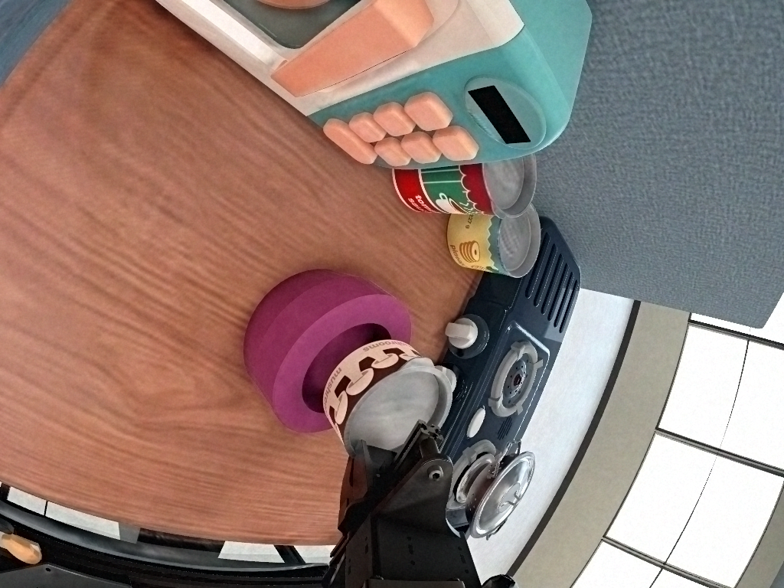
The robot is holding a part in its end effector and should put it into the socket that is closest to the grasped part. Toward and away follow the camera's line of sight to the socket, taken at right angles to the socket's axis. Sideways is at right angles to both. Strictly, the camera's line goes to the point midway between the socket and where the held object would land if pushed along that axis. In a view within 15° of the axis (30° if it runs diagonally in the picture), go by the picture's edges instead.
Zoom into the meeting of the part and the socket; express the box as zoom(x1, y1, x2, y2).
zoom(230, 260, 450, 480)
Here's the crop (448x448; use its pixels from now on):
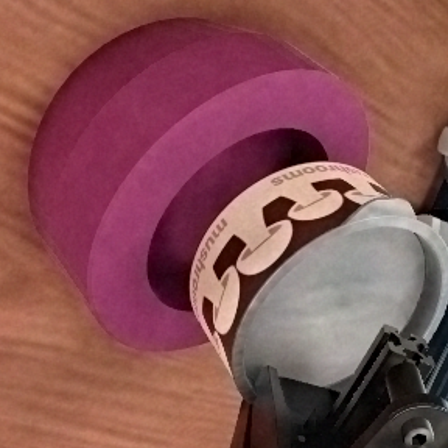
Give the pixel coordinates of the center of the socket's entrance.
(244, 225)
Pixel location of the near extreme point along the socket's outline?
(192, 175)
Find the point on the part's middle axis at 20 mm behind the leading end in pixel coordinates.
(328, 299)
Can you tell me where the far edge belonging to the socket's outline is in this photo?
(284, 263)
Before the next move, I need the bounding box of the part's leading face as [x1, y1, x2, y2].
[188, 159, 388, 348]
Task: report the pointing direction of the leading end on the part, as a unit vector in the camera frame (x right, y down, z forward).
[-0.50, -0.34, 0.80]
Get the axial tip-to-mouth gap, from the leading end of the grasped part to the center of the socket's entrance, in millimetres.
18
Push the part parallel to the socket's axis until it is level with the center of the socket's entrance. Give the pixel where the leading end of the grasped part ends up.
(256, 224)
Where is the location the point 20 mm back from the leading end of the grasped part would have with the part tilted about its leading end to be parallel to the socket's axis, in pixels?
(340, 303)
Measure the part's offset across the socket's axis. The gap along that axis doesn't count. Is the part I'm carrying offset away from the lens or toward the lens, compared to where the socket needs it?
It's offset away from the lens.
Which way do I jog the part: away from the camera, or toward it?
toward
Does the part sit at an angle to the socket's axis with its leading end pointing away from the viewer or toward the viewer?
Away
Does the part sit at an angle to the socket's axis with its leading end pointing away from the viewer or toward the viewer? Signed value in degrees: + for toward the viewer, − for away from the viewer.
-16.0
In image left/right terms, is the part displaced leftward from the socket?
No
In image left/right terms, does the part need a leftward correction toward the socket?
Yes
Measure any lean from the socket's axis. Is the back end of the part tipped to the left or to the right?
left
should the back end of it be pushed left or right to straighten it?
right
